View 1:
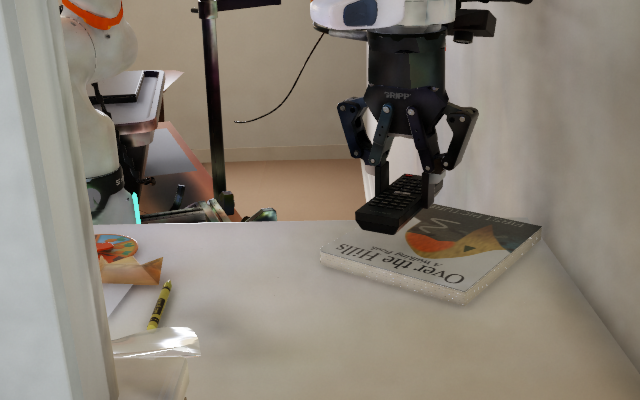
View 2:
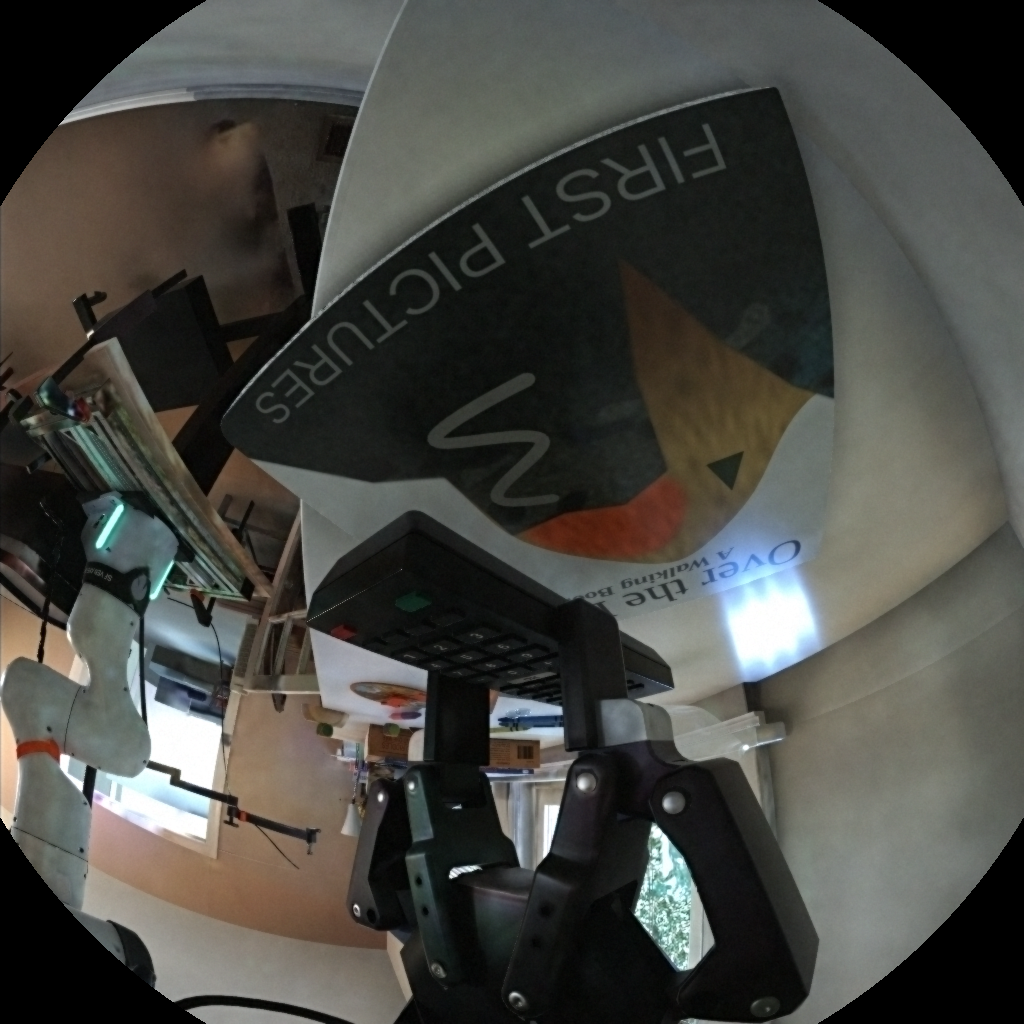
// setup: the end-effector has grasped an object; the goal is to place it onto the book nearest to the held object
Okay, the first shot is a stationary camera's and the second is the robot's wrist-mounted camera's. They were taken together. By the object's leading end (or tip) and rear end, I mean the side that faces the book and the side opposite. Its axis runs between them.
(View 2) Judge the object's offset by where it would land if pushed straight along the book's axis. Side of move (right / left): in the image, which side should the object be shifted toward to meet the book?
Right
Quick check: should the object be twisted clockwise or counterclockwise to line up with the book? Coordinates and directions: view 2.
clockwise
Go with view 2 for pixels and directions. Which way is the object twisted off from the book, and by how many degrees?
Counterclockwise, 9.0°
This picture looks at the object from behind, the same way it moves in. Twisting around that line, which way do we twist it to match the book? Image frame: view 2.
Clockwise.
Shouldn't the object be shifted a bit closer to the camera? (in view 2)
Yes
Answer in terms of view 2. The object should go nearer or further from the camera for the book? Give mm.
Nearer, 23.0 mm.
